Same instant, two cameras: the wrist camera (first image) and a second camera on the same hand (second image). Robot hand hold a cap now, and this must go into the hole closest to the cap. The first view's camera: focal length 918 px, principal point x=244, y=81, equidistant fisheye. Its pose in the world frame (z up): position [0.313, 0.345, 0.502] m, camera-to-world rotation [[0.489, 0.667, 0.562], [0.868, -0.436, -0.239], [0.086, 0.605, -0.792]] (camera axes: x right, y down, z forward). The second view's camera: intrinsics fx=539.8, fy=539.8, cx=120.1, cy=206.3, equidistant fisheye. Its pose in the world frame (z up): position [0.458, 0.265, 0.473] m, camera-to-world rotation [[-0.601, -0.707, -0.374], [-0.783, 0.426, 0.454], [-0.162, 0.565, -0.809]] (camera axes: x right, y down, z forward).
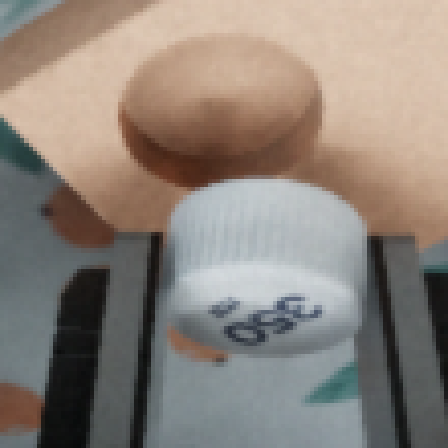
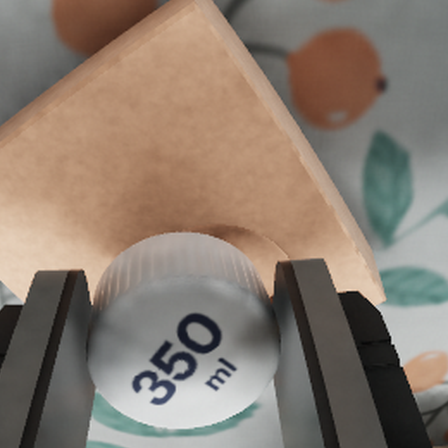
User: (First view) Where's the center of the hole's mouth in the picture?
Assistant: x=221, y=118

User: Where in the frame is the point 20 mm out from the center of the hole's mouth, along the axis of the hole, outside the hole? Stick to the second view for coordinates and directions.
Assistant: x=213, y=365

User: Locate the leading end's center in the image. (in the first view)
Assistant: x=267, y=233

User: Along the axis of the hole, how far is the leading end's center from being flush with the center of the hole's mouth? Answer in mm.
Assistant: 15.9 mm

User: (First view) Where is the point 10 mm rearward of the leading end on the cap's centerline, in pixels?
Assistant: x=263, y=291

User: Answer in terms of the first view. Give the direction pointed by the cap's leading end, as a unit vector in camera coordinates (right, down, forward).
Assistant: [0.07, -0.75, 0.65]

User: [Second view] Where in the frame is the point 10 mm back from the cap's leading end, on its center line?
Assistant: x=183, y=345

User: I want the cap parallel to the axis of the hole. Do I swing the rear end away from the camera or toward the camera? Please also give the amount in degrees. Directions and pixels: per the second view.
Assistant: 13 degrees away

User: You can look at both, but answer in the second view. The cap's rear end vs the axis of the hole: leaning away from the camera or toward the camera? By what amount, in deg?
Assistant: 13 degrees toward

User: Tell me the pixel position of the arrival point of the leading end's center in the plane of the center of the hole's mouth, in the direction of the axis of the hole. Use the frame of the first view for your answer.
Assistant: x=257, y=162

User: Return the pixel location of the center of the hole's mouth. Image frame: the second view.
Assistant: x=217, y=288

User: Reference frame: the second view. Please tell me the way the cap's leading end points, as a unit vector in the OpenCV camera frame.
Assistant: [0.04, -0.38, 0.93]

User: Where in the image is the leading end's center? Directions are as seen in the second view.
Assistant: x=179, y=310

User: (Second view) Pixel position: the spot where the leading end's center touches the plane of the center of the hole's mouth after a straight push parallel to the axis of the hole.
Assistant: x=186, y=251

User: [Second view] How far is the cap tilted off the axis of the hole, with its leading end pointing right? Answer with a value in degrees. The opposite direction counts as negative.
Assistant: -7

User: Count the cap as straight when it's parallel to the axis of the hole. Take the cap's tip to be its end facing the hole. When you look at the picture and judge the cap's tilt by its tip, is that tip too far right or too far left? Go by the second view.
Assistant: The tip is too far left.

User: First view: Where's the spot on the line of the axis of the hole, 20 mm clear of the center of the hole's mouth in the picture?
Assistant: x=231, y=209

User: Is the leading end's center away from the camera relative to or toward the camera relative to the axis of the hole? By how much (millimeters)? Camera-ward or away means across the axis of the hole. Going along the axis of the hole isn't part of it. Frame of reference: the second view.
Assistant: 9.2 mm toward
